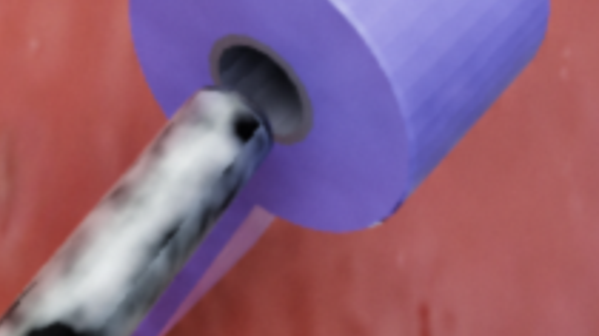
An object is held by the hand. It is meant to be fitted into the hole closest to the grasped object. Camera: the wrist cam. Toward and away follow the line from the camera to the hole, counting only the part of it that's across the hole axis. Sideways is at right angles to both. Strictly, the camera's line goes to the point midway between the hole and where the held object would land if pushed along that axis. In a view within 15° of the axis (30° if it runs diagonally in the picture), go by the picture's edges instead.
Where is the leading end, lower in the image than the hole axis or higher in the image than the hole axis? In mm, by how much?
Lower, 0.4 mm
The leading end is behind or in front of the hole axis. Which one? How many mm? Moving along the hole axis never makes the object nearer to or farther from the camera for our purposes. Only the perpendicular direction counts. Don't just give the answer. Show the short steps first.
Leading end at (237, 115), hole at (259, 90)
Gap along the axis ≈ 2.8 mm
Pushed straight in, it lands at (255, 99)
Its miss has a component of 9.0 px away from the viewer
Scale that way ≈ 5.9 px/mm
Offset = 9.0 / 5.9 = 1.5 mm
So: Behind, 1.5 mm
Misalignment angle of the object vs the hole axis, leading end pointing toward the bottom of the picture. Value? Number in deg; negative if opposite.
-7
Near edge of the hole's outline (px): (283, 68)
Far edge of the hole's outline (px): (237, 110)
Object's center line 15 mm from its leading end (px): (147, 226)
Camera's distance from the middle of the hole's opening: 11.9 cm
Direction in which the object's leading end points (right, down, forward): [0.51, -0.59, 0.62]
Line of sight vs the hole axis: 55°
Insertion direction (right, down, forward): [0.61, -0.50, 0.61]
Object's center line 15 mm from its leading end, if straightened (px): (131, 211)
